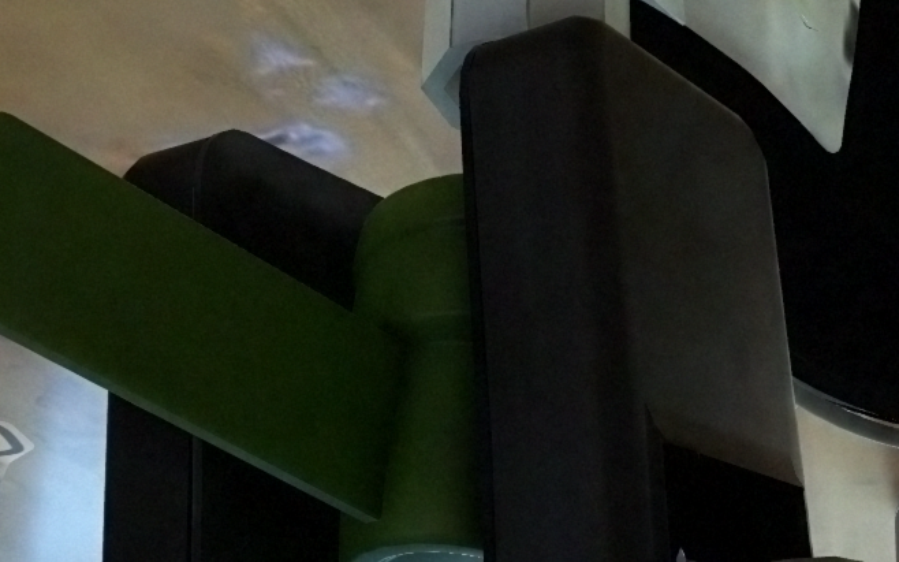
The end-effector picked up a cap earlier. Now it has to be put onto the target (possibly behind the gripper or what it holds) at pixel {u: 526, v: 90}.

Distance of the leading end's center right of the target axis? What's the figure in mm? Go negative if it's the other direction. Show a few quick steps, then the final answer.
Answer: Leading end at [520, 254], target at [526, 90]
Gap along the axis ≈ 10.8 mm
Pushed straight on, it lands at [521, 96]
Its miss has a component of 4.8 px left
Scale that way ≈ 16.65 px/mm
Offset = 4.8 / 16.65 = 0.3 mm
Answer: -0.3

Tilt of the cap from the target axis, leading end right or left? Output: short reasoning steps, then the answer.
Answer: Leading end at [520, 254]
10 mm back along its center line: [490, 413]
If it were straight, that would be at [518, 418]
The difference has a component of 28.2 px left
At about 18.56 px/mm, that's 28.2 / 18.56 = 1.5 mm
Its rear end leans asin(1.5 / 10) = 9° that way, so its leading end points right
Answer: Right

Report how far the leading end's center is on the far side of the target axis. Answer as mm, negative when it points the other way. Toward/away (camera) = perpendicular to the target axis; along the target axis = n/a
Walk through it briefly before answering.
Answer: Leading end at [520, 254], target at [526, 90]
Gap along the axis ≈ 10.8 mm
Pushed straight on, it lands at [521, 96]
Its miss has a component of 6.4 px farther from the camera
Scale that way ≈ 9.11 px/mm
Offset = 6.4 / 9.11 = 0.7 mm
Answer: 0.7

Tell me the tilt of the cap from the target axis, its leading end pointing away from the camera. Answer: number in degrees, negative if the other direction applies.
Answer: 2
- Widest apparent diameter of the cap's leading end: 318 px
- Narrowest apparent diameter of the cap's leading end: 162 px
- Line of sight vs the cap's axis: 60°
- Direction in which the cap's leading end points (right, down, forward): [0.12, -0.78, 0.61]
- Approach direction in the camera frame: [-0.03, -0.81, 0.58]
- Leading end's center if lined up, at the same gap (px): [525, 248]
